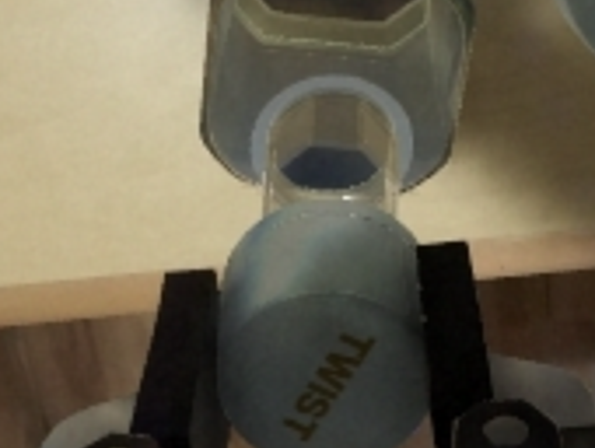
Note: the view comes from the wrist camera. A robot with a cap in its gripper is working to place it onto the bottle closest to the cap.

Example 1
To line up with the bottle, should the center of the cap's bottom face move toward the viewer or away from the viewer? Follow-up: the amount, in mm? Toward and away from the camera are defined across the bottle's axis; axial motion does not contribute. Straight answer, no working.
Away, 7.6 mm
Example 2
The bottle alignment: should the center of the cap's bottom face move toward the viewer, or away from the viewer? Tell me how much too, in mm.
Away, 7.6 mm
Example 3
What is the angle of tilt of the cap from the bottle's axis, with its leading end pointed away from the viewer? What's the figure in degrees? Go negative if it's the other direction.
1
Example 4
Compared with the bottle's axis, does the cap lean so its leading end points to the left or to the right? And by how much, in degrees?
0 deg
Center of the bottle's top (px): [330, 202]
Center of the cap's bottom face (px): [326, 291]
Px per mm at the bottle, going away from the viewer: 4.8
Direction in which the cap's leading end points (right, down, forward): [0.01, -0.32, 0.95]
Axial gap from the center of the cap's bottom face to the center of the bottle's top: 38.1 mm
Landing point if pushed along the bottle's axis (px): [329, 165]
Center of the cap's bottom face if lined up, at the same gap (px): [327, 334]
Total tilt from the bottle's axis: 1 deg
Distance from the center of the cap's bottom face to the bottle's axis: 7.6 mm
